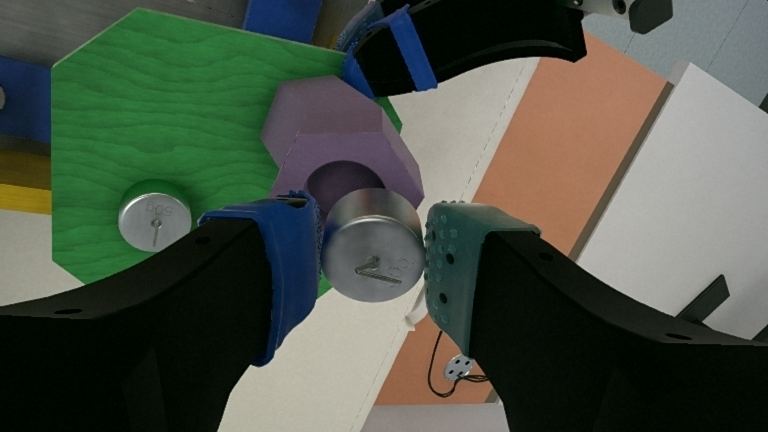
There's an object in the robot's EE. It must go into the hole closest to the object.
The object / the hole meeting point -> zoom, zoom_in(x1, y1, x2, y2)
zoom_in(300, 90, 540, 330)
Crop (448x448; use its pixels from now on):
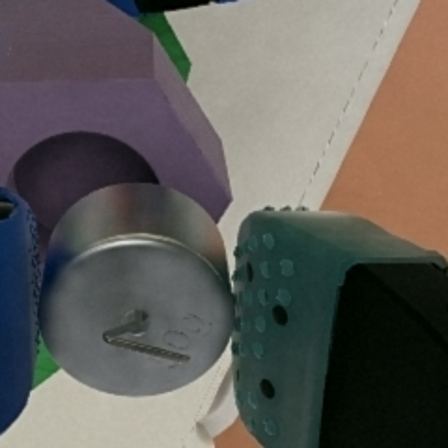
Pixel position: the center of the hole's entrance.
(83, 206)
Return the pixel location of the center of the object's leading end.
(136, 260)
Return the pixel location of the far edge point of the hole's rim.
(78, 275)
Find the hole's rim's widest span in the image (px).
161 px
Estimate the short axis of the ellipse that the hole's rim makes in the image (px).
143 px
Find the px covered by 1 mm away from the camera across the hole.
5.7
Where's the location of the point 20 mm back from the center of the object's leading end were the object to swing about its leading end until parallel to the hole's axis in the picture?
(134, 343)
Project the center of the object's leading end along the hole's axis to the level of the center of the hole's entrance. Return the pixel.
(138, 195)
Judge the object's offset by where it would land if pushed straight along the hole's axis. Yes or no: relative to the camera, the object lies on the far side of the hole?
No
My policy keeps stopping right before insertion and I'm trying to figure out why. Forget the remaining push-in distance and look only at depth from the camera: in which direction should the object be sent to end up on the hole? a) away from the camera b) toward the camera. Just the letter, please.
a
